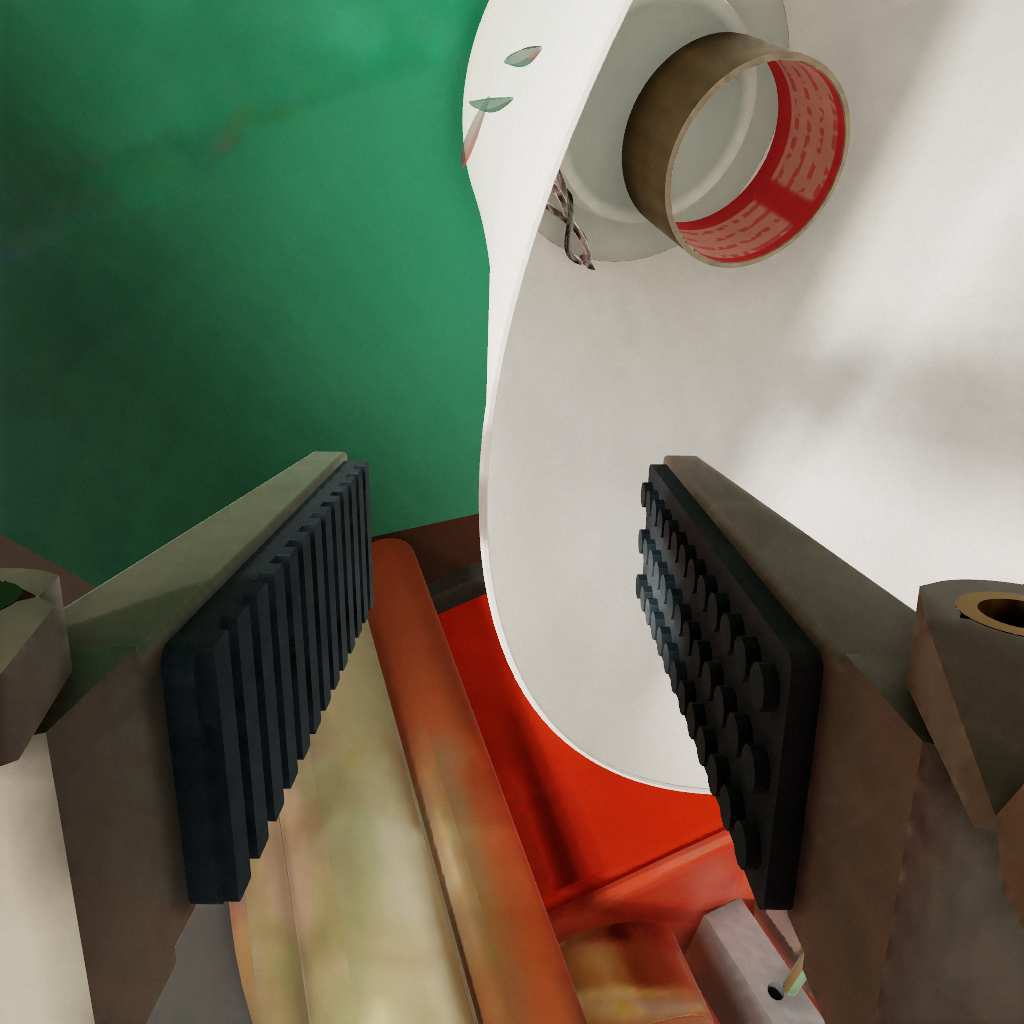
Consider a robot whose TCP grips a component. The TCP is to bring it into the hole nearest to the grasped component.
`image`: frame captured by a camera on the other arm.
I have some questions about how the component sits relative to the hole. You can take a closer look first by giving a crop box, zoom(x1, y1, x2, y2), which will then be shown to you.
zoom(730, 924, 830, 1024)
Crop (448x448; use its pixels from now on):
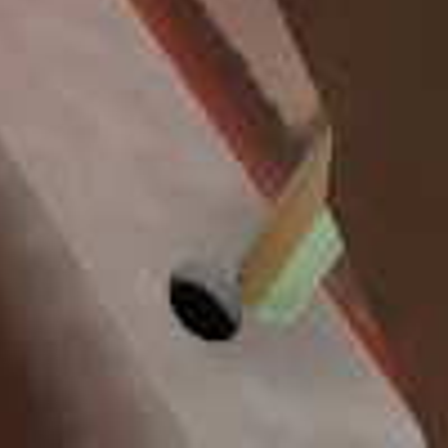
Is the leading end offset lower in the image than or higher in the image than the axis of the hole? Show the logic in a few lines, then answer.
Leading end at [267, 288], hole at [205, 302]
Gap along the axis ≈ 7.2 mm
Pushed straight in, it lands at [247, 316]
Its miss has a component of 13.4 px down in the image
Scale that way ≈ 10.67 px/mm
Offset = 13.4 / 10.67 = 1.3 mm
Answer: lower
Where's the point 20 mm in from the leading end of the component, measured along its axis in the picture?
[316, 214]
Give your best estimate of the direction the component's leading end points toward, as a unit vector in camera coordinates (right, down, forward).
[-0.02, 0.76, 0.65]
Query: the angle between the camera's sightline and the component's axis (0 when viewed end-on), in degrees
26 deg
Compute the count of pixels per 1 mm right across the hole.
9.3
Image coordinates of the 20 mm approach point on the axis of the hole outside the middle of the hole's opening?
[259, 224]
